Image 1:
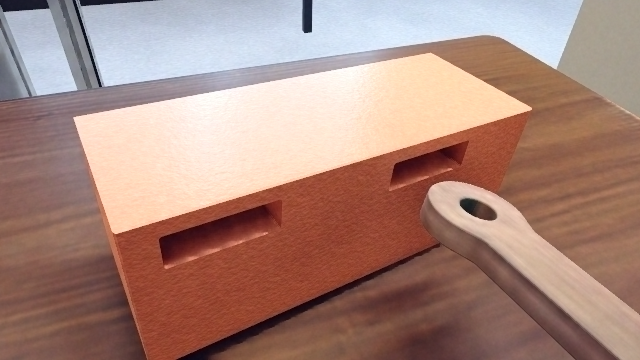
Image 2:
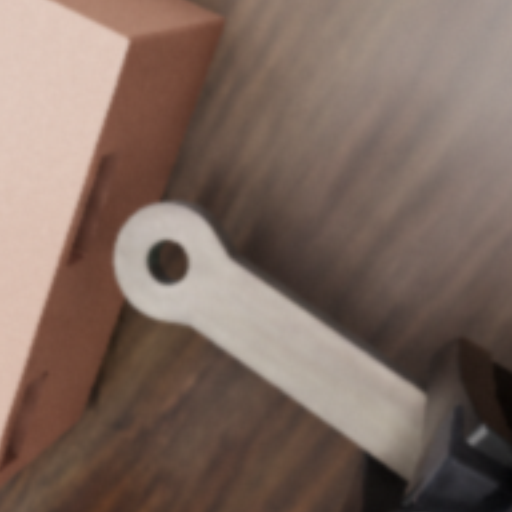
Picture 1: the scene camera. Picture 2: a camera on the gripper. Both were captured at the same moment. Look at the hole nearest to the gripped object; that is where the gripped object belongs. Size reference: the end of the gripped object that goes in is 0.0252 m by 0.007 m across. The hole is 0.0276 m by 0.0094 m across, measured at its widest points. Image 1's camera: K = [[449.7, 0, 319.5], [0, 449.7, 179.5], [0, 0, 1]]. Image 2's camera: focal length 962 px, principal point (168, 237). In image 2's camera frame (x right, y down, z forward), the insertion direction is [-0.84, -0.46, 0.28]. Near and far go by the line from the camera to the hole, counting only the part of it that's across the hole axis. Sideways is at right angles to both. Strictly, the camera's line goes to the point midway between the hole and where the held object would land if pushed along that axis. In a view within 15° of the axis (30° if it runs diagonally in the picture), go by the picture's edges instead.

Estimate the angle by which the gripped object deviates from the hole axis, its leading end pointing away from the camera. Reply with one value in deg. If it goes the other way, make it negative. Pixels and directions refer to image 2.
0
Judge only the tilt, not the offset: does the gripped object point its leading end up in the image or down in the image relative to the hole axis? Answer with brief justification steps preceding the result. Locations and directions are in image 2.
Leading end at (127, 228)
50 mm back along its center line: (319, 363)
If it were straight, that would be at (332, 342)
The difference has a component of 24.3 px down in the image
At about 4.97 px/mm, that's 24.3 / 4.97 = 4.9 mm
Its tail end leans asin(4.9 / 50) = 6° that way, so its leading end points up in the image
=> Up
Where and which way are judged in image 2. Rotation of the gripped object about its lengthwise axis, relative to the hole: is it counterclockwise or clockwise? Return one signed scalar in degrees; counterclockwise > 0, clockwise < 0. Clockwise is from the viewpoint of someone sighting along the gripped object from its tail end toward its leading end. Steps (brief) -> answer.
Across its leading end, its midline runs from (114, 251) to (140, 205)
Matched to the hole, that would run from (117, 250) to (137, 206)
So it's rolled about 11° clockwise
=> -11
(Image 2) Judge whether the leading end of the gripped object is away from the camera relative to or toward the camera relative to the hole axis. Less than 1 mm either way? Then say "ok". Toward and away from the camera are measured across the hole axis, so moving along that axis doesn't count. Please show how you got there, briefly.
Image 2: leading end at (127, 228), hole at (93, 208)
Image 1: leading end at (440, 191), hole at (430, 165)
Let g be the gap along the axis, d the offset away from image 2's camera, and s the offset downward in image 2
s ≈ 0.2 mm
In image 2 it looks 8.4 mm out along the axis: 0.93 g + 0.36 d = 8.4
In image 1 it looks 3.8 mm across the axis (down is positive): 0.98 d + 0.22 s = 3.8
Solving: g = 7.5 mm, d = 3.8 mm
=> Away
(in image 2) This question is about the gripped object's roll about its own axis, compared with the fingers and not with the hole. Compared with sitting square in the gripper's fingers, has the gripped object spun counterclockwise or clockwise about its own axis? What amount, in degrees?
12° clockwise
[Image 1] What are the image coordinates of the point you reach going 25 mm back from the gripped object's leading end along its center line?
(509, 251)
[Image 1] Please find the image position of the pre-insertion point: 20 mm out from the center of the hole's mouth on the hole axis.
(484, 207)
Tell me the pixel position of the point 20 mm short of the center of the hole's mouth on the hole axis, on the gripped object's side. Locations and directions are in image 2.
(172, 252)
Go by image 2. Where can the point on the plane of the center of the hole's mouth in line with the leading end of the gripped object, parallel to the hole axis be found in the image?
(99, 212)
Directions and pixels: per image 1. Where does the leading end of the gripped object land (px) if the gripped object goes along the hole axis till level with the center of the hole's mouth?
(422, 176)
